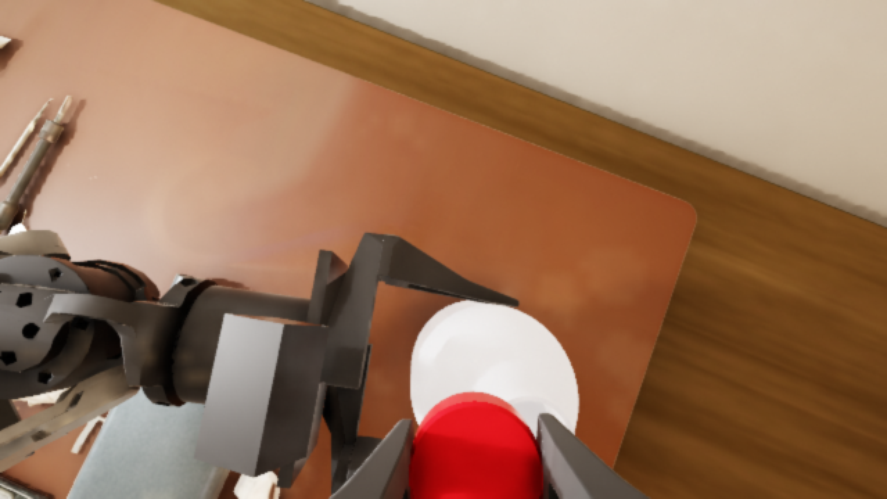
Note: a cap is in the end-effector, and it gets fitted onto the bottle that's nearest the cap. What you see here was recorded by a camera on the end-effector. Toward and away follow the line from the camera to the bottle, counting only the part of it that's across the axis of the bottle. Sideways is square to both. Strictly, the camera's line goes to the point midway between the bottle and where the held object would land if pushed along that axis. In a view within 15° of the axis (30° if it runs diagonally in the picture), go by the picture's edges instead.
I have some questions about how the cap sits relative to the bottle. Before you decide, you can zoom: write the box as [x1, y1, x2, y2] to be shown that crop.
[370, 199, 670, 499]
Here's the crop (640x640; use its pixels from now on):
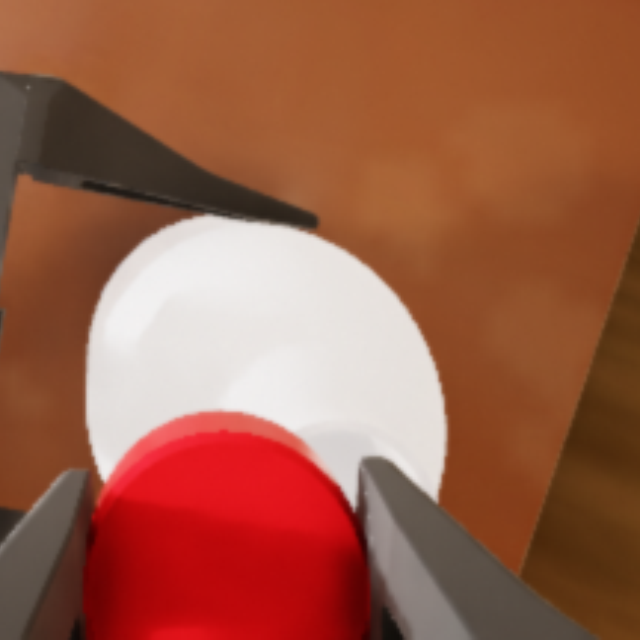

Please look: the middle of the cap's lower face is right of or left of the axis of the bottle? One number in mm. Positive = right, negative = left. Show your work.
Leading end at (222, 546), bottle at (341, 522)
Gap along the axis ≈ 6.0 mm
Pushed straight on, it lands at (218, 531)
Its miss has a component of 115.9 px left
Scale that way ≈ 8.09 px/mm
Offset = 115.9 / 8.09 = 14.3 mm
Answer: -14.3

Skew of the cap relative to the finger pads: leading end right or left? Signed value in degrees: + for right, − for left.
0
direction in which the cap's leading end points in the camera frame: [0.03, 0.17, 0.98]
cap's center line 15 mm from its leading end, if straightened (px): (233, 591)
